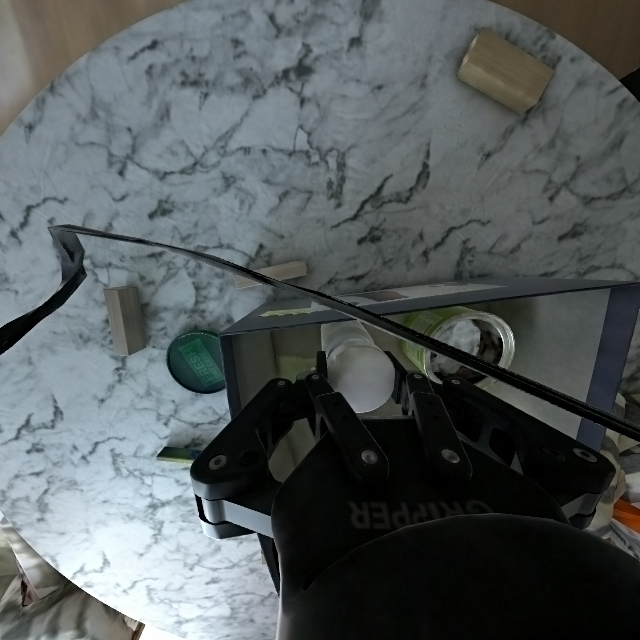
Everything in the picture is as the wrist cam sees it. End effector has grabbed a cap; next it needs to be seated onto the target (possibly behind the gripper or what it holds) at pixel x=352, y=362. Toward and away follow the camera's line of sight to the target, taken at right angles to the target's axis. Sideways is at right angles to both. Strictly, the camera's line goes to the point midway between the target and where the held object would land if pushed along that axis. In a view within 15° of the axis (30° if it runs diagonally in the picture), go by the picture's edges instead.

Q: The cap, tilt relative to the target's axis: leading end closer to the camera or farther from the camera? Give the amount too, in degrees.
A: farther, 4.9°

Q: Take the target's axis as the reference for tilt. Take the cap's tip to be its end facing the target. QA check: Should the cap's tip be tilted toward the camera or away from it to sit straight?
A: The tip should be tilted 4.9° toward the camera.

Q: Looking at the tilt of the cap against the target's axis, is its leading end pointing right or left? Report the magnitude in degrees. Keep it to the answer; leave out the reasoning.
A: left, 2.6°

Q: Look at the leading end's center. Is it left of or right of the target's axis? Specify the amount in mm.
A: right, 1 mm
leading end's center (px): (356, 372)
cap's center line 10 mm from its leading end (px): (360, 378)
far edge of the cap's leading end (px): (367, 400)
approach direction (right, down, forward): [-0.01, -0.26, 0.97]
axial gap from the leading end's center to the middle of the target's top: 17 mm
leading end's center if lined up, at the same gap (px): (356, 372)
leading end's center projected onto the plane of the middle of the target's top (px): (353, 361)
